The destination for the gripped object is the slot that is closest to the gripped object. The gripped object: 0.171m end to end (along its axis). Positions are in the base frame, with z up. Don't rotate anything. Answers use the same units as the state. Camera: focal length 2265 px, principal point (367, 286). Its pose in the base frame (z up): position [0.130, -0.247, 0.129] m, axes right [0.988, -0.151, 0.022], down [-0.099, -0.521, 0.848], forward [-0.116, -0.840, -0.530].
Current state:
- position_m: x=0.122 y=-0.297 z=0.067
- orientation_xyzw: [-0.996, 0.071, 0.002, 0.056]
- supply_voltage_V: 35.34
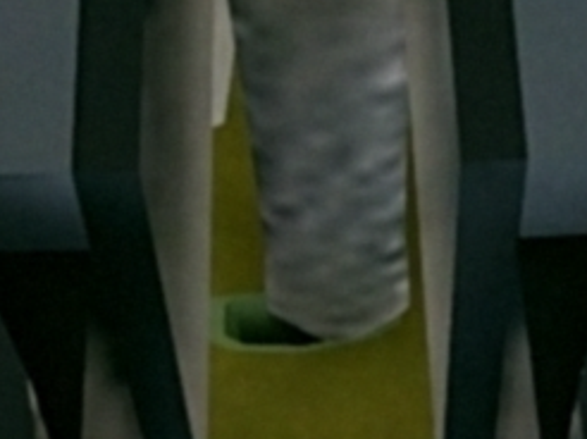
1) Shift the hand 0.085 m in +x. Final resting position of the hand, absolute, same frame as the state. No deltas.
x=0.207 y=-0.297 z=0.067

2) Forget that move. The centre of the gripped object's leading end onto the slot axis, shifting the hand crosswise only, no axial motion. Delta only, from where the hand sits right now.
x=-0.003 y=0.000 z=-0.002

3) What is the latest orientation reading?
[-0.996, 0.071, 0.002, 0.056]
